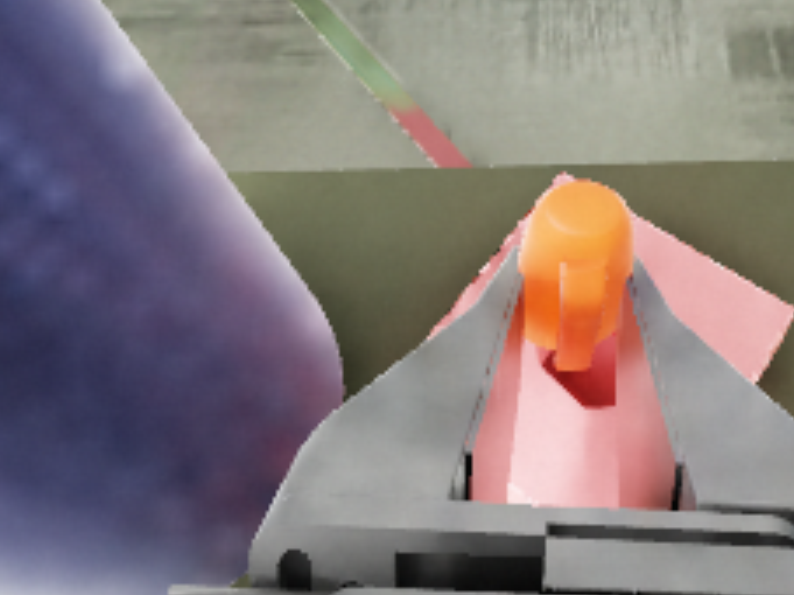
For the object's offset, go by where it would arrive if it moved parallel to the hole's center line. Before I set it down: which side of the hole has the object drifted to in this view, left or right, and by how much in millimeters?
Left, 5.3 millimeters
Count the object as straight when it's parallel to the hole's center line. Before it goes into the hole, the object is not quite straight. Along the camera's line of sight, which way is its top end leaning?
Toward the camera
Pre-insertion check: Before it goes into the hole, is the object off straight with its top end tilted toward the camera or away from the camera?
Its top end is tilted 2.2° toward the camera.
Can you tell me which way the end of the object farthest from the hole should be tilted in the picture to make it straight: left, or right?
Left
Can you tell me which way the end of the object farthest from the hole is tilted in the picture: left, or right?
Right
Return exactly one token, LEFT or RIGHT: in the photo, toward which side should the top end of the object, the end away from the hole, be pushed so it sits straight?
LEFT
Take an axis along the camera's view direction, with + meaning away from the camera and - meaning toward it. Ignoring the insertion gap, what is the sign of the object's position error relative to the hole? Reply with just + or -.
+
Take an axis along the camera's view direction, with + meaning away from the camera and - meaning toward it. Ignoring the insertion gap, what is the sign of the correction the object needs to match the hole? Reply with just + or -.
-
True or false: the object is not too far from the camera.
False
